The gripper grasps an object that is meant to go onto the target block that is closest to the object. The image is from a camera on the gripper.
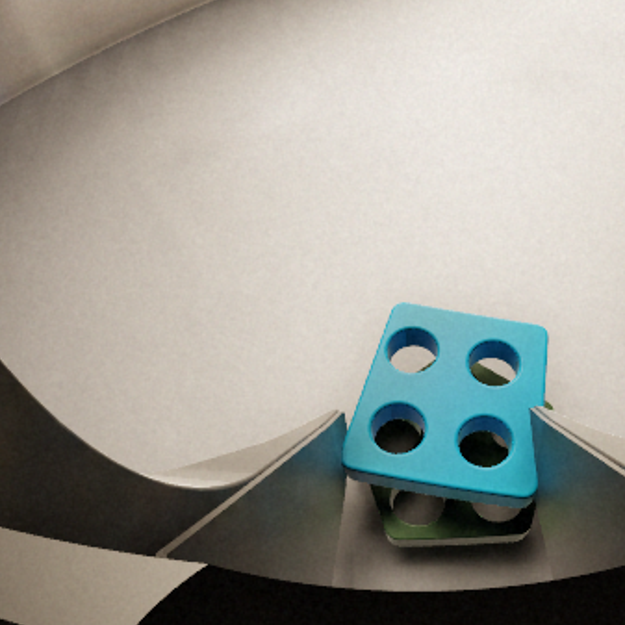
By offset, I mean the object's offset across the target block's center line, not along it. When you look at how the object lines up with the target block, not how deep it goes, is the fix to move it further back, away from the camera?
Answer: No
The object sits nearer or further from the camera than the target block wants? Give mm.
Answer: Further, 7.8 mm.
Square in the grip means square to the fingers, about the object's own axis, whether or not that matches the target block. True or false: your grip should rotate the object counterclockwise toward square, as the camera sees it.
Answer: True
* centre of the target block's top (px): (455, 446)
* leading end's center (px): (452, 407)
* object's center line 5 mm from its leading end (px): (452, 398)
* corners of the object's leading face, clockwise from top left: (385, 317), (549, 342), (531, 510), (341, 478)
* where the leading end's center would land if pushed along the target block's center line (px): (451, 417)
